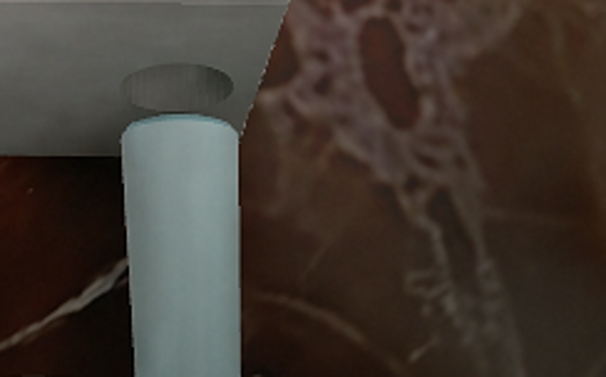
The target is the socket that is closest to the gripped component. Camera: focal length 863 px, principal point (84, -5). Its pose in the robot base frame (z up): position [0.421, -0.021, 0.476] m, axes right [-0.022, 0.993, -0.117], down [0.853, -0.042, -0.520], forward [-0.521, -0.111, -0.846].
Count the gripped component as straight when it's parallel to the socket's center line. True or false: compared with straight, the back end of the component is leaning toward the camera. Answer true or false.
false

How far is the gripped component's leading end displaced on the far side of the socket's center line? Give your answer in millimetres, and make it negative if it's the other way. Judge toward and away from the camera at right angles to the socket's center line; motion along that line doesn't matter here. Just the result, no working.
-6.0

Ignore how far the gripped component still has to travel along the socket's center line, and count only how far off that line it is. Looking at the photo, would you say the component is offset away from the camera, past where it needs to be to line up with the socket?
No

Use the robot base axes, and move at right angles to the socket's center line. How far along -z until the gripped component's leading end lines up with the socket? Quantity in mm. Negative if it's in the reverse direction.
6.0

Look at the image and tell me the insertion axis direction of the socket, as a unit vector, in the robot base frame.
[-1.00, 0.00, 0.00]

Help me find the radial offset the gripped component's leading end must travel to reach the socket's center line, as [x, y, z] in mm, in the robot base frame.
[0.0, -0.3, -6.0]

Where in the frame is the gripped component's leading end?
(178, 125)

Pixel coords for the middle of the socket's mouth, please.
(176, 88)

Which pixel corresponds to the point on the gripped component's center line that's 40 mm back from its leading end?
(184, 301)

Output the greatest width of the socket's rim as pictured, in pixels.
114 px

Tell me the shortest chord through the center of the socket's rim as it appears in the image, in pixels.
48 px

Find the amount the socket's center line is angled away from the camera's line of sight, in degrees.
65°

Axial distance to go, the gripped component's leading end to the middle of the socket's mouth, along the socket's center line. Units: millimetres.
12.6 mm

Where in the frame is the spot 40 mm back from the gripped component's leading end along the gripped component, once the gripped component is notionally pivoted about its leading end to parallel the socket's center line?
(185, 298)

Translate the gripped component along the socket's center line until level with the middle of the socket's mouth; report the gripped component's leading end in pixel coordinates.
(177, 78)

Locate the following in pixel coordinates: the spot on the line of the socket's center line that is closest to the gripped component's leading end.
(178, 135)

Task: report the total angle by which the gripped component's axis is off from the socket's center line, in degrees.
6°
